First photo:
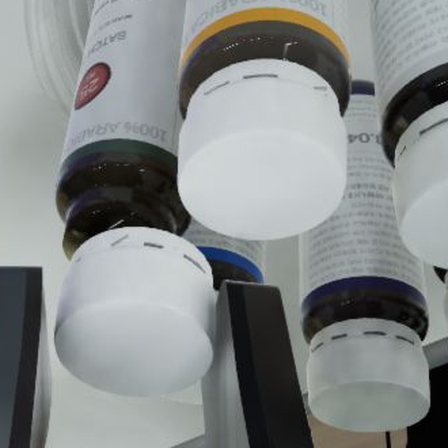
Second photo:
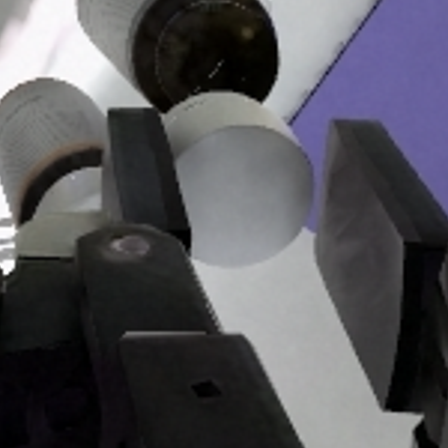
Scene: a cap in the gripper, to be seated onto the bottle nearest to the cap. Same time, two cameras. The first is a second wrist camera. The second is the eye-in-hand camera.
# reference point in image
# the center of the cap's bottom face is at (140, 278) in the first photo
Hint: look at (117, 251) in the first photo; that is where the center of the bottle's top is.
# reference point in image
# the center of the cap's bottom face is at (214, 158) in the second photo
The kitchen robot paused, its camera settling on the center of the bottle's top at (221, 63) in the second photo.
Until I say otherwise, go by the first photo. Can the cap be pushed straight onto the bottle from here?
Not yet. Swing the cap's back end 8 deg to the far side, pivoting on its leading end. Shift the cap 4 mm left and 11 mm to the far side. Then push it straight on.
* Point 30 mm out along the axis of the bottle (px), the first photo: (92, 418)
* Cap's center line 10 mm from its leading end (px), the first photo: (134, 332)
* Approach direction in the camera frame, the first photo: [0.13, -0.82, 0.56]
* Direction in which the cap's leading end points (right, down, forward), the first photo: [0.11, -0.74, 0.66]
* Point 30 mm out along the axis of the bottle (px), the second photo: (284, 107)
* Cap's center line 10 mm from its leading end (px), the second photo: (232, 187)
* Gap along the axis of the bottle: 13 mm
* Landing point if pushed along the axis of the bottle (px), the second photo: (192, 137)
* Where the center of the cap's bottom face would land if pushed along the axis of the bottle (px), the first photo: (148, 210)
